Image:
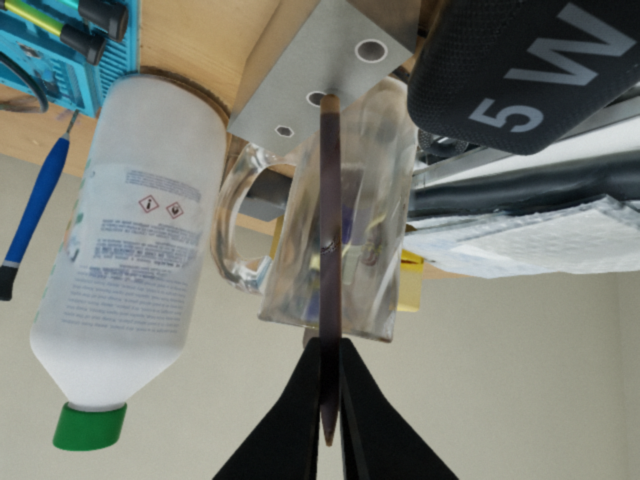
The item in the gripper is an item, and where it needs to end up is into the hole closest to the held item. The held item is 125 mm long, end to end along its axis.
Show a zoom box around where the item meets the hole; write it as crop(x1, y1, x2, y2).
crop(280, 40, 400, 160)
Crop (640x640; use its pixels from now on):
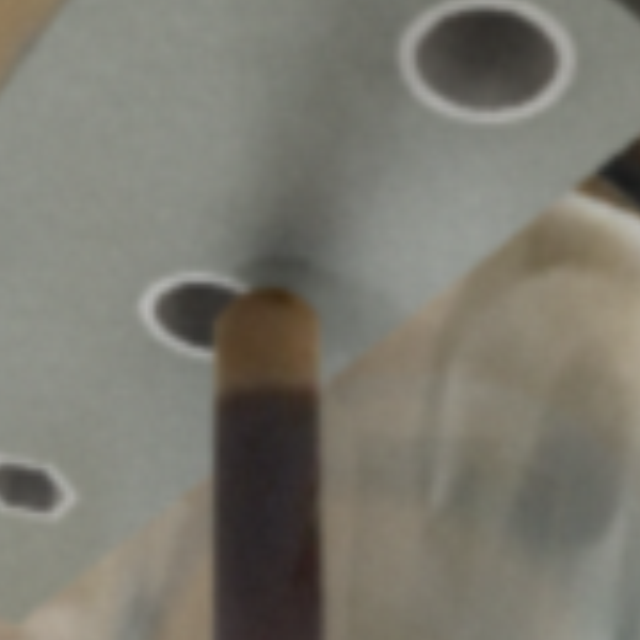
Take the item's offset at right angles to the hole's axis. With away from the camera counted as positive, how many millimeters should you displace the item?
6 mm
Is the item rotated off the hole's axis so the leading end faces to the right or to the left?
left
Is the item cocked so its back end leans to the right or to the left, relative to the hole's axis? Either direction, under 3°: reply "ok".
right
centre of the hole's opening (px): (209, 317)
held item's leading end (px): (267, 310)
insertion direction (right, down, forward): [0.17, -0.95, 0.26]
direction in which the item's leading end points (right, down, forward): [0.01, -0.97, 0.25]
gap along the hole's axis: 3 mm
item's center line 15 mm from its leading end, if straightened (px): (233, 482)
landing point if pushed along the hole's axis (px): (273, 279)
